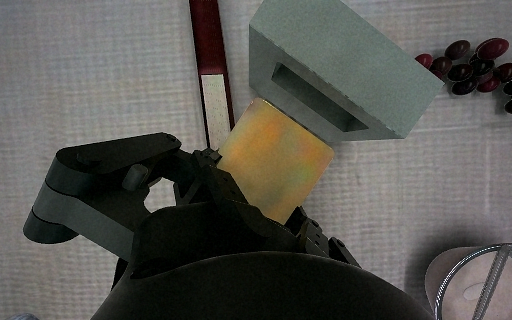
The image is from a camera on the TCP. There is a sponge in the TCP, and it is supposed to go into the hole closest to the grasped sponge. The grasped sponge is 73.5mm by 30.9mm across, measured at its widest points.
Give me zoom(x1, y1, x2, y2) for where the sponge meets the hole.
zoom(200, 20, 410, 230)
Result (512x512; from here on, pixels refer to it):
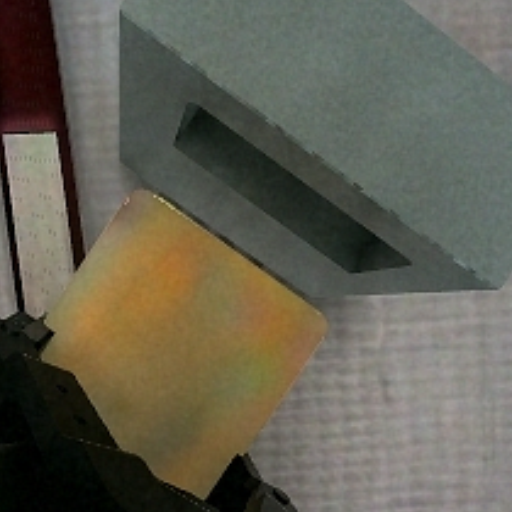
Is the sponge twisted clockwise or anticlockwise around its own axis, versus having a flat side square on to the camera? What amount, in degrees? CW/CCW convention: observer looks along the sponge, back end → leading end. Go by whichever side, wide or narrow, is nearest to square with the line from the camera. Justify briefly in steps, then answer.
Across its leading end, its midline runs from (134, 191) to (314, 320)
Square to the camera, that would run from (135, 197) to (322, 319)
So it's rolled about 10° clockwise
So: Clockwise, 10°
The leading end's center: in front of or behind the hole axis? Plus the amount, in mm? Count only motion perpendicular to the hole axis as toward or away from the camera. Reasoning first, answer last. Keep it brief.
Leading end at (227, 257), hole at (281, 199)
Gap along the axis ≈ 23.3 mm
Pushed straight in, it lands at (268, 197)
Its miss has a component of 6.2 px away from the viewer
Scale that way ≈ 1.25 px/mm
Offset = 6.2 / 1.25 = 5.0 mm
So: Behind, 5.0 mm
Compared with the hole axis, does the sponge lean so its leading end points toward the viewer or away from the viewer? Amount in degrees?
Away, 1°
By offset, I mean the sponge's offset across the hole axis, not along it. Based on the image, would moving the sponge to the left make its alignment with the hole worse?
Yes
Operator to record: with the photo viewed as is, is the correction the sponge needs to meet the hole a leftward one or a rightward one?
Rightward
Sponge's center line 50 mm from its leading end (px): (141, 383)
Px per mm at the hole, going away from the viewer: 1.3
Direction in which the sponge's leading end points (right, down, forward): [0.56, -0.83, -0.03]
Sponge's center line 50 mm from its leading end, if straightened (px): (141, 383)
